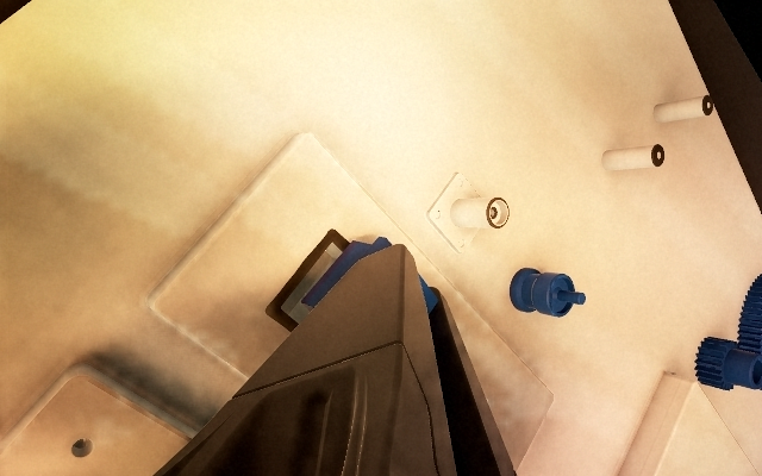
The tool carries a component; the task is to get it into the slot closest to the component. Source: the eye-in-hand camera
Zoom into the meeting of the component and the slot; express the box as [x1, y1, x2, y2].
[250, 200, 400, 350]
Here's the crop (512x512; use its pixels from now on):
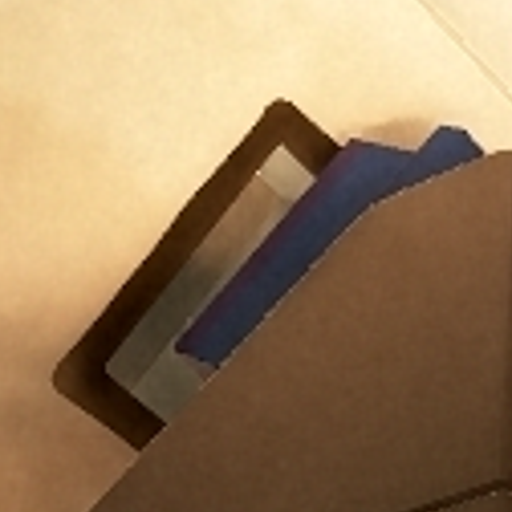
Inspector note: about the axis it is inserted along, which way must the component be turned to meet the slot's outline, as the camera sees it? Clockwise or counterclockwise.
counterclockwise
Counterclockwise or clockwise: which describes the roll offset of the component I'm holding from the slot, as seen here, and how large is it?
Clockwise, 3°.
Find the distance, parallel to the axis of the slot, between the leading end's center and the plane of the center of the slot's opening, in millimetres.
4.6 mm
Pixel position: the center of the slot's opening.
[232, 285]
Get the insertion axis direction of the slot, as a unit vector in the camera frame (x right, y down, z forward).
[-0.54, -0.04, 0.84]
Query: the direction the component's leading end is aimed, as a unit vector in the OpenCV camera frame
[-0.62, -0.12, 0.78]
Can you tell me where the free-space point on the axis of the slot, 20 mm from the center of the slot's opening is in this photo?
[383, 327]
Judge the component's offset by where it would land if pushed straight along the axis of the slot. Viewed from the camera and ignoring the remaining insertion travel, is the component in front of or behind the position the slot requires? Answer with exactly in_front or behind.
behind
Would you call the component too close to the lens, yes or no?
No
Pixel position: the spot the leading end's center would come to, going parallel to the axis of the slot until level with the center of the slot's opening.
[262, 264]
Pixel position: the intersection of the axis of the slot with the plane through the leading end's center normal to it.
[263, 294]
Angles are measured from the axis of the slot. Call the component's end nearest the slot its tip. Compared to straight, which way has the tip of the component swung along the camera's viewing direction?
Toward the camera
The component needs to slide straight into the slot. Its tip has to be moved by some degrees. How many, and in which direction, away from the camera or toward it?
7 degrees, away from the camera.
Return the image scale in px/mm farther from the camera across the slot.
13.5
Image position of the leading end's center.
[293, 272]
